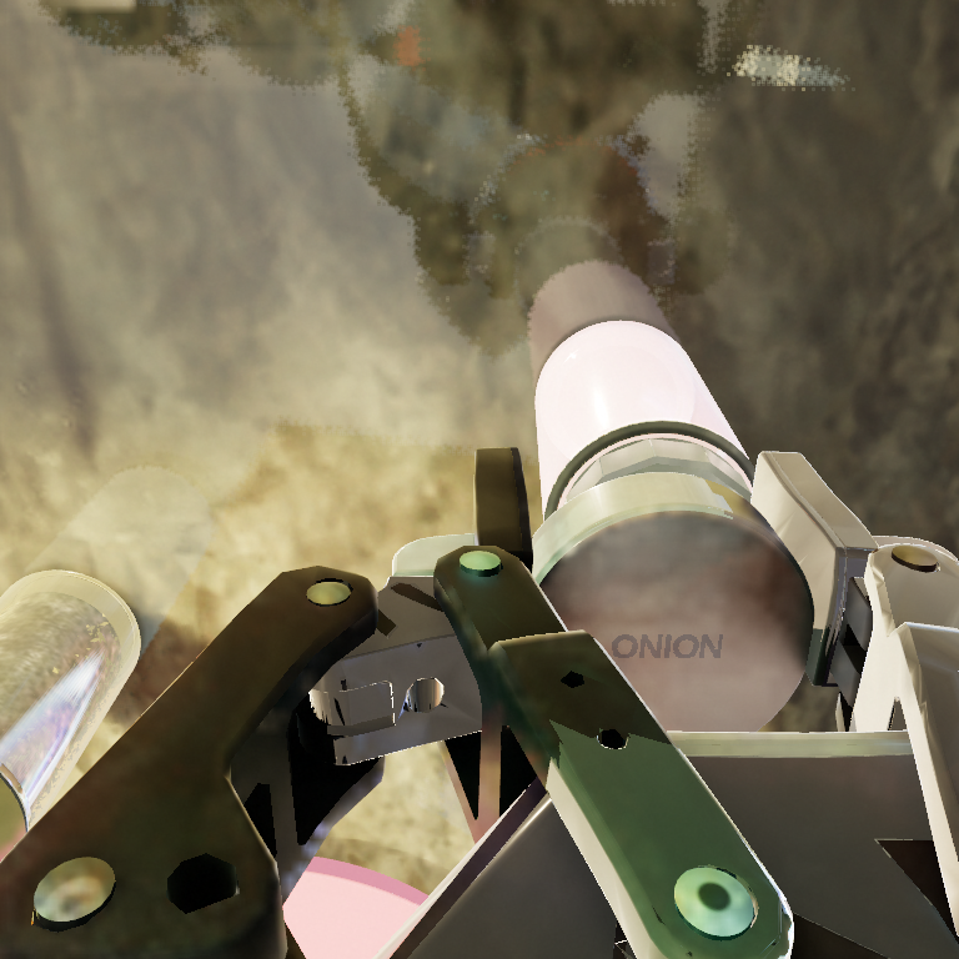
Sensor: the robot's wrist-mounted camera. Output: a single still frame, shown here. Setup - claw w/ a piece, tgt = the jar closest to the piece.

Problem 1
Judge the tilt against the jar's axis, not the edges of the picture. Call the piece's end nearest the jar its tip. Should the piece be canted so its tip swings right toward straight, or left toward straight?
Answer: Right
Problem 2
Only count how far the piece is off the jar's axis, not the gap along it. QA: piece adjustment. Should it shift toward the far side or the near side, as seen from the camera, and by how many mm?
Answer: Far side, 8 mm
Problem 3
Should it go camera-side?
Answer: No.
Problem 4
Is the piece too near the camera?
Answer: Yes
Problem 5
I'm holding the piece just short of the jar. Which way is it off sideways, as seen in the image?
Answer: Left.
